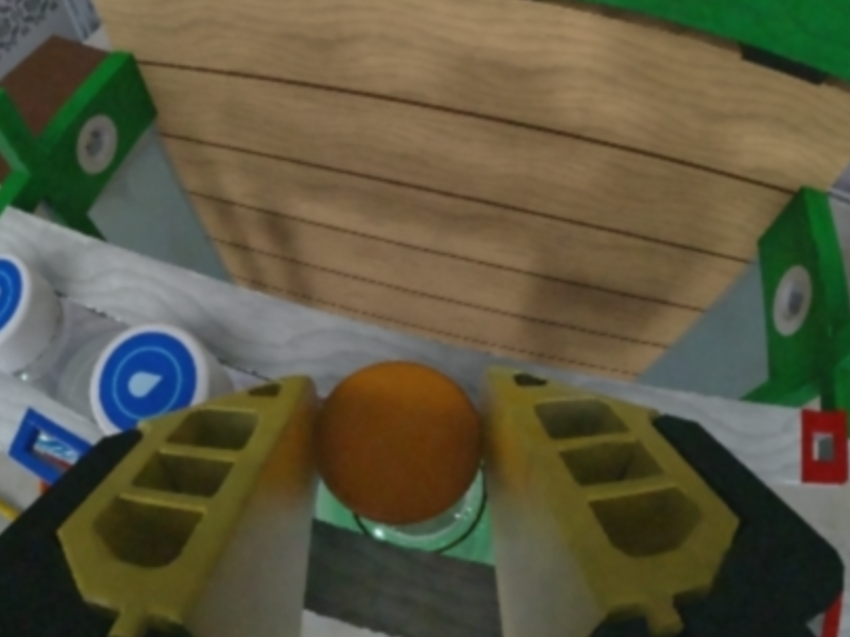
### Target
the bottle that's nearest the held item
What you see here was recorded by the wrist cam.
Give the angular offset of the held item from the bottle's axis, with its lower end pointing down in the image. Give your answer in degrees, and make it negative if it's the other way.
-4
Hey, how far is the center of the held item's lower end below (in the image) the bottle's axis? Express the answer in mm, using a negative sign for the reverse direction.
-6
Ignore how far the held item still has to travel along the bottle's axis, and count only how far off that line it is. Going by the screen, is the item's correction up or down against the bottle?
The correction is down on the screen.
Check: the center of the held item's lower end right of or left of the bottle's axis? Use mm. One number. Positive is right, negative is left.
-4
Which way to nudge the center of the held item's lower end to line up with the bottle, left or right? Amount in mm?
Right, 4 mm
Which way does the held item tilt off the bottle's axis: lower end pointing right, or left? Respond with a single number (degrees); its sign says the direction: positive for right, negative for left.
-1
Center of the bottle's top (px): x=417, y=482
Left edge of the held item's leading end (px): x=320, y=446
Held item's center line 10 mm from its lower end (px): x=398, y=442
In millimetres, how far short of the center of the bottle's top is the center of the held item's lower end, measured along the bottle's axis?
Hard to tell when looking along the axis: roughly 0 to 5 mm. A side view would help.
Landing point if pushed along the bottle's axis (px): x=399, y=452
